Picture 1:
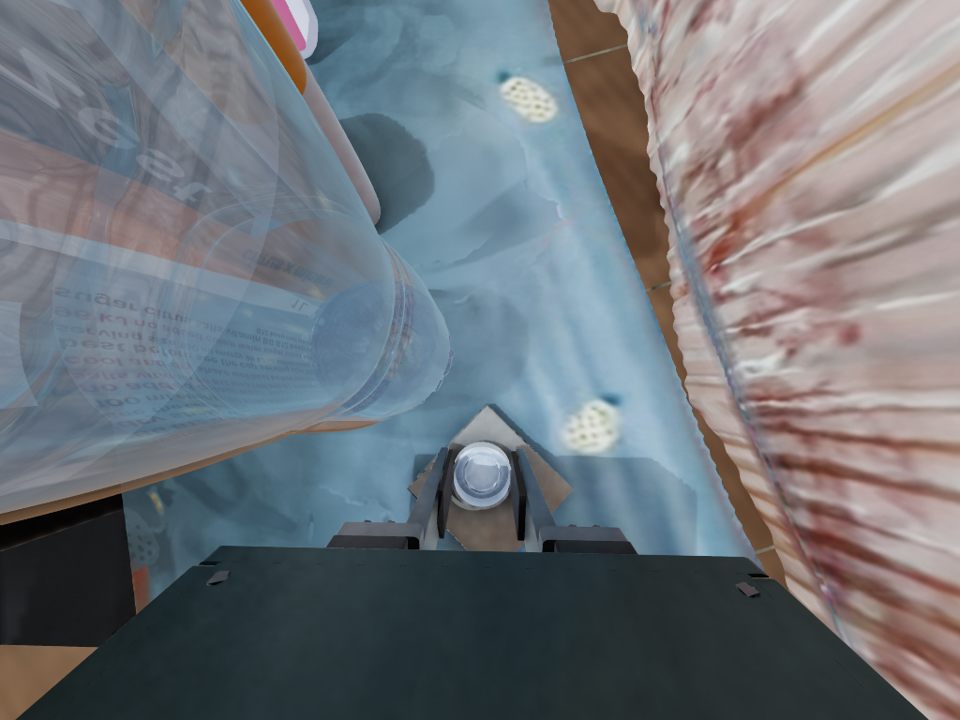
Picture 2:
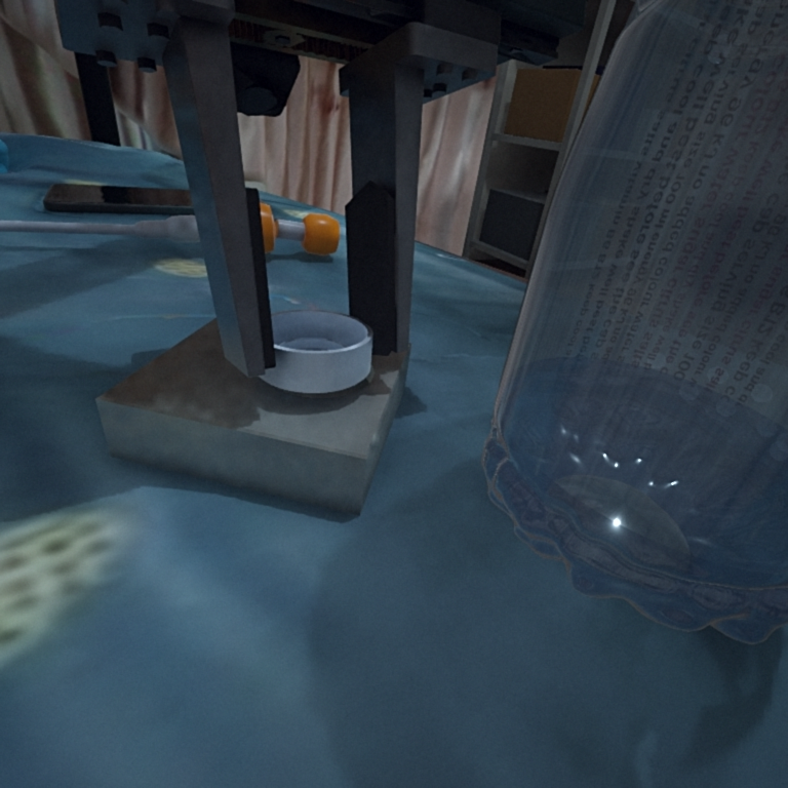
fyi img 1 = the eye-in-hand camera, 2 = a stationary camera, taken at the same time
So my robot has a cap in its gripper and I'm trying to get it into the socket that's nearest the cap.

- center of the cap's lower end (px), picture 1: (482, 470)
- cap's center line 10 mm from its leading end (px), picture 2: (313, 335)
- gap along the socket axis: 4.6 mm
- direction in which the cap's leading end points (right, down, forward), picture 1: [0.01, 0.03, 1.00]
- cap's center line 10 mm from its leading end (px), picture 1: (481, 476)
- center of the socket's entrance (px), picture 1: (473, 479)
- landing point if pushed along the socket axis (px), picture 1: (481, 468)
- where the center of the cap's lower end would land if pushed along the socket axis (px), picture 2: (312, 380)
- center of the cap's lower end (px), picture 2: (313, 367)
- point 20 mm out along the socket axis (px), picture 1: (473, 491)
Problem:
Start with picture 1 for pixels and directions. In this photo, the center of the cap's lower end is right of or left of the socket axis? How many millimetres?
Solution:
right, 4.6 mm
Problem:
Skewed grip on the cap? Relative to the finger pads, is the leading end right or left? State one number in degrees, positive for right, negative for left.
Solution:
0
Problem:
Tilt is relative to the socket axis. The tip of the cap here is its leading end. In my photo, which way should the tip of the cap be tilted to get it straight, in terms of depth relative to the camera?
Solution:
Away from the camera
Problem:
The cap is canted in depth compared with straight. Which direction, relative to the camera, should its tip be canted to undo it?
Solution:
Away from the camera
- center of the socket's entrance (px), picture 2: (318, 367)
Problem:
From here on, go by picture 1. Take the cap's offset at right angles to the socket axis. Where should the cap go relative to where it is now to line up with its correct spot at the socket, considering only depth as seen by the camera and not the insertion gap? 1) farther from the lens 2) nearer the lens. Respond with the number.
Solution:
1
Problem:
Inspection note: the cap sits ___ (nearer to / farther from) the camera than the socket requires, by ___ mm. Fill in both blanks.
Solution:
Nearer to, 6.7 mm
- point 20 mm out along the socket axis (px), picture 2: (320, 308)
